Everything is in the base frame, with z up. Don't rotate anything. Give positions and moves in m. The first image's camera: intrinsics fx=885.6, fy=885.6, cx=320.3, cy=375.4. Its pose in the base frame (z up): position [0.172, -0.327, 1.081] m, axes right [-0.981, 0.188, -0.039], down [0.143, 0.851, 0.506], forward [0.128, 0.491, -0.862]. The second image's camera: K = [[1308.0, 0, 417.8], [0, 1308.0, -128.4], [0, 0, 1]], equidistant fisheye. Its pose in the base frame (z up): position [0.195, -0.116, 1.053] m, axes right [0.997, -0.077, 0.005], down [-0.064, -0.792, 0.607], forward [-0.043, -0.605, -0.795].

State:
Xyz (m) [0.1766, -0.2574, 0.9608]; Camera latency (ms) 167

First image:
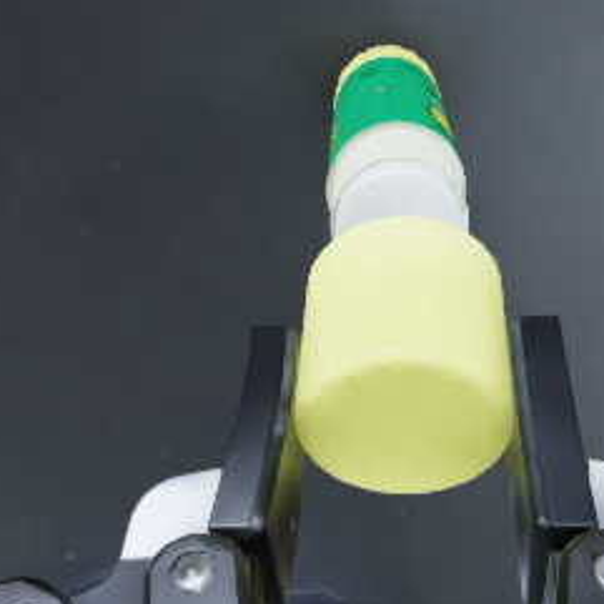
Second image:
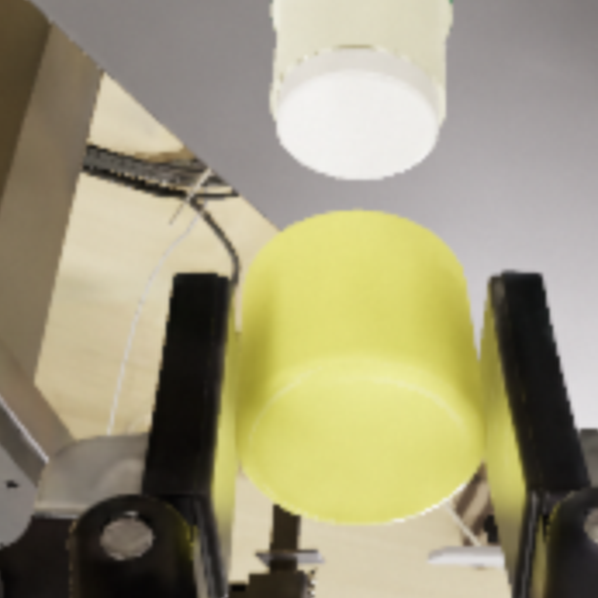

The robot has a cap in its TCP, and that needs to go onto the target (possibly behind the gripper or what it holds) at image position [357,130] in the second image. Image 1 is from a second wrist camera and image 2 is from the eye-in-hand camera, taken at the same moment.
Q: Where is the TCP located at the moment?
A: [0.1766, -0.2574, 0.9608]
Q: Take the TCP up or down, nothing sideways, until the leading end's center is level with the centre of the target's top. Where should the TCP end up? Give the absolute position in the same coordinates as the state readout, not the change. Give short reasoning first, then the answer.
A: Now at [0.1766, -0.2574, 0.9608]
Move by [0.0000, 0.0000, -0.0299]
x: 0.1766 + 0.0000 = 0.1766
y: -0.2574 + 0.0000 = -0.2574
z: 0.9608 - 0.0299 = 0.9309
=> [0.1766, -0.2574, 0.9309]
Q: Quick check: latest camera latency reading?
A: 167 ms
